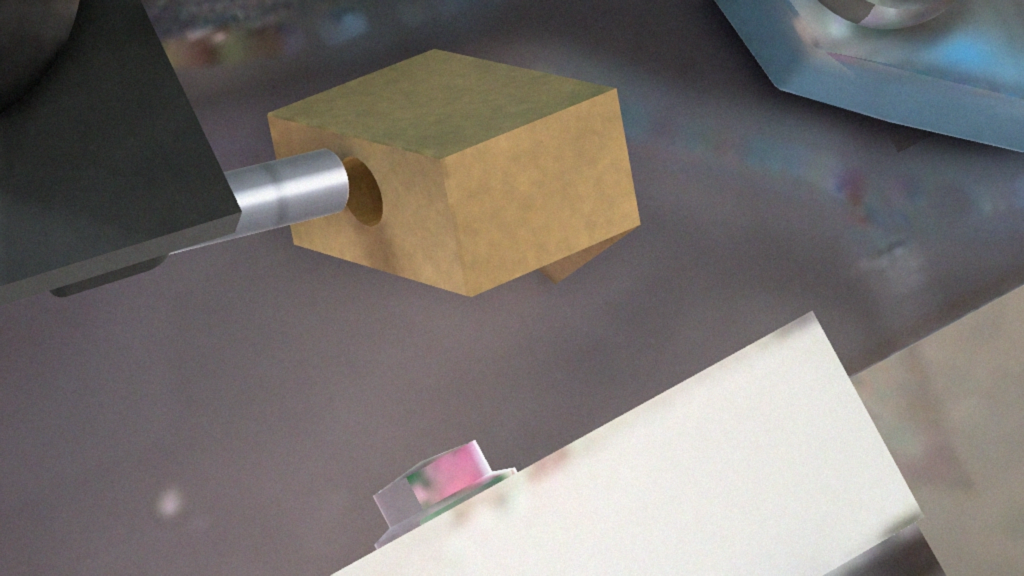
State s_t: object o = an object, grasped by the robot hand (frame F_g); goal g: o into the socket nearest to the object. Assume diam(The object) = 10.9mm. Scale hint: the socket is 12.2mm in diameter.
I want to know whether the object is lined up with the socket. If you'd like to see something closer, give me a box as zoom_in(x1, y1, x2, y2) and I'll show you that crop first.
zoom_in(140, 60, 390, 310)
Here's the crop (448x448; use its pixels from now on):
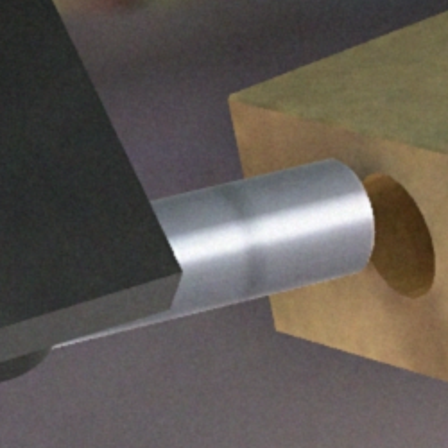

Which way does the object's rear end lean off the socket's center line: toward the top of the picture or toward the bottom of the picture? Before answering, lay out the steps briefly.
Leading end at (348, 214)
10 mm back along its center line: (254, 237)
If it were straight, that would be at (260, 250)
The difference has a component of 13.8 px toward the top of the picture
At about 10.89 px/mm, that's 13.8 / 10.89 = 1.3 mm
Its rear end leans asin(1.3 / 10) = 7° that way, so its leading end points toward the bottom of the picture
So: up

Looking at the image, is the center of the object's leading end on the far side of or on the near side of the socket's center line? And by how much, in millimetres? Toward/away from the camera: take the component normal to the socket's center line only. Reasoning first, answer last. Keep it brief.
Leading end at (348, 214), socket at (395, 236)
Gap along the axis ≈ 2.7 mm
Pushed straight in, it lands at (372, 205)
Its miss has a component of 10.3 px to the far side
Scale that way ≈ 5.35 px/mm
Offset = 10.3 / 5.35 = 1.9 mm
So: far side, 1.9 mm

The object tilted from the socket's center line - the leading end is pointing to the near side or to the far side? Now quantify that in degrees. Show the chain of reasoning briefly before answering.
If it were straight, the object would be seen about 61° from end-on
It's seen about 62° from end-on
Its rear end leans 62 - 61 = 1° to the far side, so its leading end points to the near side
So: near side, 1°

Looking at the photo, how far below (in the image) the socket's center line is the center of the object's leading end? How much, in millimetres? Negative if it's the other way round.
-3.5

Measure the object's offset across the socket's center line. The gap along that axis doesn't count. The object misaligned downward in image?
No
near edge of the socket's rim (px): (426, 223)
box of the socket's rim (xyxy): [356, 173, 435, 298]
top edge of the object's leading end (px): (332, 157)
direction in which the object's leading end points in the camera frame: [0.84, -0.22, 0.50]
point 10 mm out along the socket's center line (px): (307, 271)
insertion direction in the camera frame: [0.79, -0.34, 0.52]
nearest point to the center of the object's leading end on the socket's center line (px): (371, 245)
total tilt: 7°
